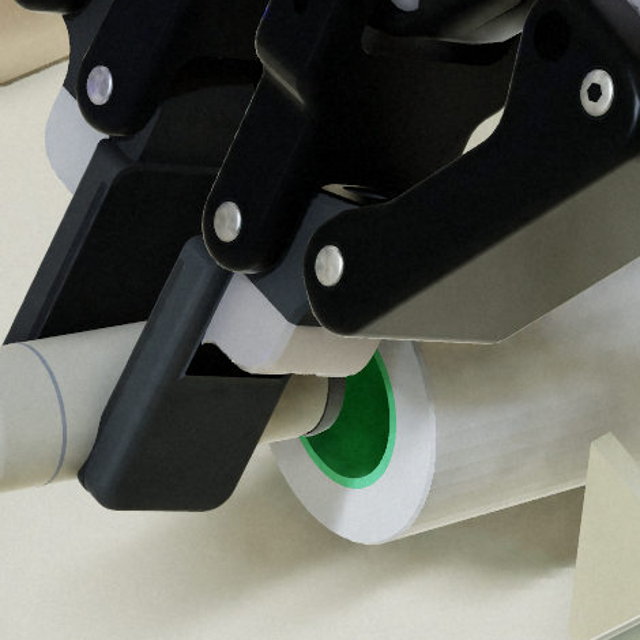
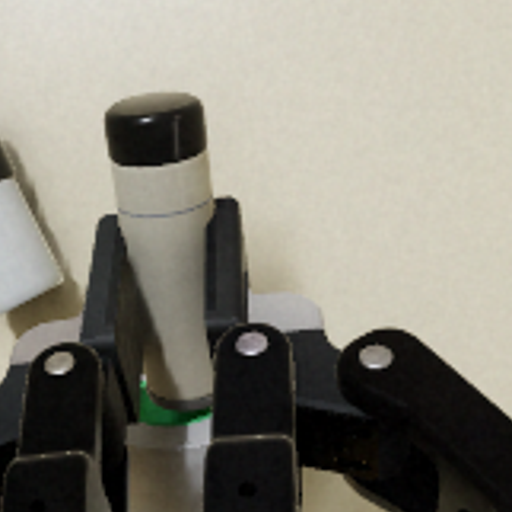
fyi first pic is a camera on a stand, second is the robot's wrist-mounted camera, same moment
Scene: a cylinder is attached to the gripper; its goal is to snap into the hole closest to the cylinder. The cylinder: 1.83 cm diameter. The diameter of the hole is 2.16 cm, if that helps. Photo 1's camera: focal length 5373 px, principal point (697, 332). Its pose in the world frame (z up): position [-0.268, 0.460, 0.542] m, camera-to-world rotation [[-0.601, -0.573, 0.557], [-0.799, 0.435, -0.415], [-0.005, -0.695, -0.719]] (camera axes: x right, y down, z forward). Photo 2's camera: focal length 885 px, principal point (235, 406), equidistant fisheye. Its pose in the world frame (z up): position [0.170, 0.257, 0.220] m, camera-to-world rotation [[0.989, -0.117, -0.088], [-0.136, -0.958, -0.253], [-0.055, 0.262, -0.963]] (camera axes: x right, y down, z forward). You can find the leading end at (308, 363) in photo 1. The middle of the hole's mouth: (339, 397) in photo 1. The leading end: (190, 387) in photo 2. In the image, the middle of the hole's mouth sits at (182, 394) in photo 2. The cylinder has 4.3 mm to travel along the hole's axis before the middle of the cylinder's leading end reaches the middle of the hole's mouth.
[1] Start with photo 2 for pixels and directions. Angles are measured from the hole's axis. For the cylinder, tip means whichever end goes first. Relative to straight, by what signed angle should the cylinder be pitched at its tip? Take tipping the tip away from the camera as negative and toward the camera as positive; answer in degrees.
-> +2°
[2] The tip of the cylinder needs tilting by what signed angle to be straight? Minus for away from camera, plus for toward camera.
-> +2°
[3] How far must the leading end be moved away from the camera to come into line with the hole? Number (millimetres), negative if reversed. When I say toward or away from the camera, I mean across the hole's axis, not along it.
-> 5.0
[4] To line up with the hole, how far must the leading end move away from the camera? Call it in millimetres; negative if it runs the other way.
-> 5.0
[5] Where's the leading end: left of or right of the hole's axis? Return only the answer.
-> Right
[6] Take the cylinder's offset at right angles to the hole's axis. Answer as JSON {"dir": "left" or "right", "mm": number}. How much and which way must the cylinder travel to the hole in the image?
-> {"dir": "left", "mm": 1.9}
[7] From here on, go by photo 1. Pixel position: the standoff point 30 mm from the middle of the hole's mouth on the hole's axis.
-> (147, 448)
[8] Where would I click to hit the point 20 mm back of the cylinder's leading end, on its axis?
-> (176, 387)
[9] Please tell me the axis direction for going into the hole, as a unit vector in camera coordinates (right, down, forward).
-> [0.76, -0.21, 0.61]
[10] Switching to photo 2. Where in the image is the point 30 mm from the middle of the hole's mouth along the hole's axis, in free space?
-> (156, 267)
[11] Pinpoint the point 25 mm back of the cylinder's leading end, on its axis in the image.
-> (175, 279)
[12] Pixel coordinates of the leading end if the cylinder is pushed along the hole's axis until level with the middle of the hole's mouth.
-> (193, 404)
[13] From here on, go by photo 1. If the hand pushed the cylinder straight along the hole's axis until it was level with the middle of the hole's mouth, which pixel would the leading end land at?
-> (334, 356)
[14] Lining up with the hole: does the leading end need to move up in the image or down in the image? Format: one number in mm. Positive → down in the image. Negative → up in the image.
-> 5.2
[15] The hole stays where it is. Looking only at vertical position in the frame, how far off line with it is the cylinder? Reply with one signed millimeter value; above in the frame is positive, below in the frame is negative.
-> +5.2 mm
